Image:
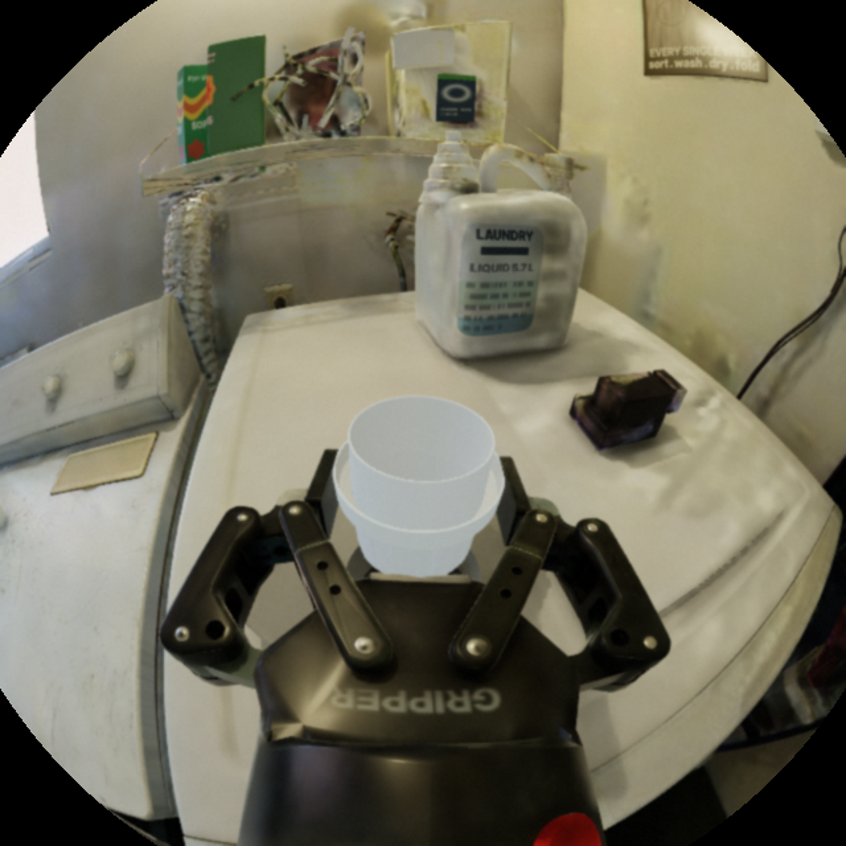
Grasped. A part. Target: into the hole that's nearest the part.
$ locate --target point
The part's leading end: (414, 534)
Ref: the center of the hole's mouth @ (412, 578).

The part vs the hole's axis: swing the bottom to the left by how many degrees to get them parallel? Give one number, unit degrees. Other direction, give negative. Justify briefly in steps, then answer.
Bottom at (414, 534)
50 mm back along its center line: (420, 460)
If it were straight, that would be at (412, 469)
The difference has a component of 8.5 px to the right
At about 2.44 px/mm, that's 8.5 / 2.44 = 3.5 mm
Its upper end leans asin(3.5 / 50) = 4° that way, so its bottom points to the left
Answer: -4

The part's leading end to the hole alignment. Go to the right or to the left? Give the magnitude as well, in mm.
Left, 2.1 mm

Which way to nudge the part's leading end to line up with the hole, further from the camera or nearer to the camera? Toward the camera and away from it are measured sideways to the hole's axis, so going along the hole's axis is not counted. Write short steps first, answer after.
Bottom at (414, 534), hole at (412, 578)
Gap along the axis ≈ 4.8 mm
Pushed straight in, it lands at (414, 539)
Its miss has a component of 39.1 px further from the camera
Scale that way ≈ 1.71 px/mm
Offset = 39.1 / 1.71 = 22.9 mm
Answer: Nearer

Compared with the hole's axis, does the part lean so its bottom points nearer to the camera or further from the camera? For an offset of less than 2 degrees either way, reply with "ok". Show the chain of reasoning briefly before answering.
If it were straight, the part would be seen about 32° from end-on
It's seen about 38° from end-on
Its upper end leans 38 - 32 = 6° further from the camera, so its bottom points nearer to the camera
Answer: Nearer
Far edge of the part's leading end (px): (411, 494)
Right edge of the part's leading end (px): (470, 533)
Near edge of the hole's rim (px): (415, 644)
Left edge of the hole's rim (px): (344, 579)
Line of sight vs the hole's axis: 24 degrees
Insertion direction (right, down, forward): [0.00, 0.77, 0.64]
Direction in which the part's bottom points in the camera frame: [-0.06, 0.83, 0.55]
